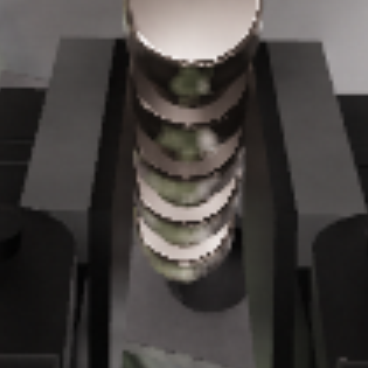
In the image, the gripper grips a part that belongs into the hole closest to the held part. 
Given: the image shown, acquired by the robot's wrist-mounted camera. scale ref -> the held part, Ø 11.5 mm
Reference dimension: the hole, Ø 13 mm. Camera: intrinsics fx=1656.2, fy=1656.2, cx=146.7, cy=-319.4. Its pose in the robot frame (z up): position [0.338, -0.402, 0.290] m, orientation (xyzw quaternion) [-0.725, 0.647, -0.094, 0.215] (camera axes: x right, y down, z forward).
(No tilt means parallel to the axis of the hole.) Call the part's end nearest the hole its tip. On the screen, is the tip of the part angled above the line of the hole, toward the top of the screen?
No

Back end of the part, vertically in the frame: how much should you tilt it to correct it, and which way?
7°, down

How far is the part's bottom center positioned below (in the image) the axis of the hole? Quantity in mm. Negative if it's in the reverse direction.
0.1

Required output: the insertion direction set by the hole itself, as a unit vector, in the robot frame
[0.00, 0.00, -1.00]

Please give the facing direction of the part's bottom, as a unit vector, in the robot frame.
[-0.14, 0.11, -0.98]
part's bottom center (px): [183, 249]
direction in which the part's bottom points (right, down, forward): [0.01, 0.55, 0.84]

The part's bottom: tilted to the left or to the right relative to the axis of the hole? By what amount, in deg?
8 deg left

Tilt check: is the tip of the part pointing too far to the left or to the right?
left
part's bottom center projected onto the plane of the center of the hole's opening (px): [193, 259]
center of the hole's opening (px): [209, 258]
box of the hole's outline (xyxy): [159, 205, 260, 312]

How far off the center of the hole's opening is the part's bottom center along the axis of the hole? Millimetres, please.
Hard to tell when looking along the axis: roughly 6 to 29 mm. A look from the side would settle it.

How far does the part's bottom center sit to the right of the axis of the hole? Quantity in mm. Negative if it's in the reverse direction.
-2.1

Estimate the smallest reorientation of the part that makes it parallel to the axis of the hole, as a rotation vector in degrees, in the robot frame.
[-7, -8, 0]
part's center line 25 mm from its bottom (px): [185, 189]
